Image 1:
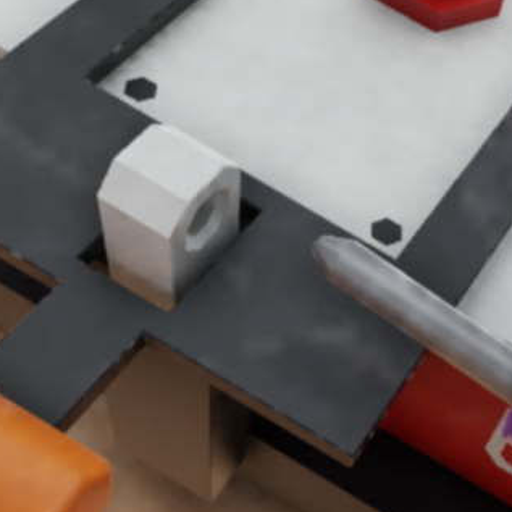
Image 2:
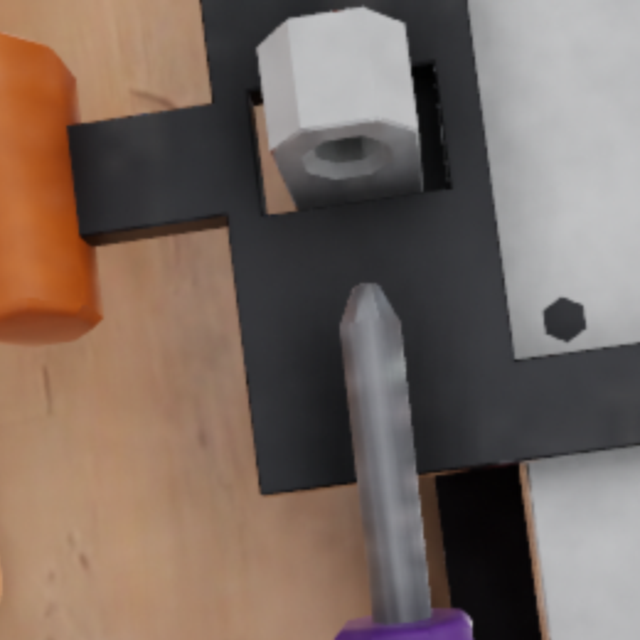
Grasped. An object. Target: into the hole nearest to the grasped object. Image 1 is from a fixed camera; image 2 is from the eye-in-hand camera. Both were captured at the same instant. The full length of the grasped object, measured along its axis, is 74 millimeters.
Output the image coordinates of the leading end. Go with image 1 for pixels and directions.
(316, 242)
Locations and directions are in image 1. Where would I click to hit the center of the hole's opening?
(207, 219)
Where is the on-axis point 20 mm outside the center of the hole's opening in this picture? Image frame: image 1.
(328, 291)
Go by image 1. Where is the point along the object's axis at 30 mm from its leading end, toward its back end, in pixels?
(502, 370)
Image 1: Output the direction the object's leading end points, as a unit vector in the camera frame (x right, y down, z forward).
[-0.83, -0.56, 0.00]
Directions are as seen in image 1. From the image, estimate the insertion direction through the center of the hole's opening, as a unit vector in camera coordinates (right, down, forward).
[-0.86, -0.51, 0.06]
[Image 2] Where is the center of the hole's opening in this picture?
(348, 158)
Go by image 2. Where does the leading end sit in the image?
(365, 285)
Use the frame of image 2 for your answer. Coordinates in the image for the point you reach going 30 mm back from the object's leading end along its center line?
(398, 578)
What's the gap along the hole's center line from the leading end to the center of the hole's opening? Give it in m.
0.0167 m
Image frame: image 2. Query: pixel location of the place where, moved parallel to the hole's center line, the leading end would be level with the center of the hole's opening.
(345, 123)
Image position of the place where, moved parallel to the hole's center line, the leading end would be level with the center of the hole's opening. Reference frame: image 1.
(210, 180)
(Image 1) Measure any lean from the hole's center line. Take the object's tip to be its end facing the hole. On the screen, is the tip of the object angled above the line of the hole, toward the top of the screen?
Yes
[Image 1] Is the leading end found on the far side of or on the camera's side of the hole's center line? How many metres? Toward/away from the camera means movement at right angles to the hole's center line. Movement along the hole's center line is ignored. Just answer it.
camera's side, 0.0066 m
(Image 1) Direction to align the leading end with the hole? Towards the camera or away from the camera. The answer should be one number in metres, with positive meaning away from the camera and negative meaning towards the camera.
+0.0066
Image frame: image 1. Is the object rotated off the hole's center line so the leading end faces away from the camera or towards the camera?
towards
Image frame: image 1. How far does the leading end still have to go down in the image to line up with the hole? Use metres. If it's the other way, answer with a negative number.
+0.0048
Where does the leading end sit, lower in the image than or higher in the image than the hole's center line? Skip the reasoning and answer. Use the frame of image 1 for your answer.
higher
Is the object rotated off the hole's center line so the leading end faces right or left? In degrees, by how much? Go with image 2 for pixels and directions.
right, 1°
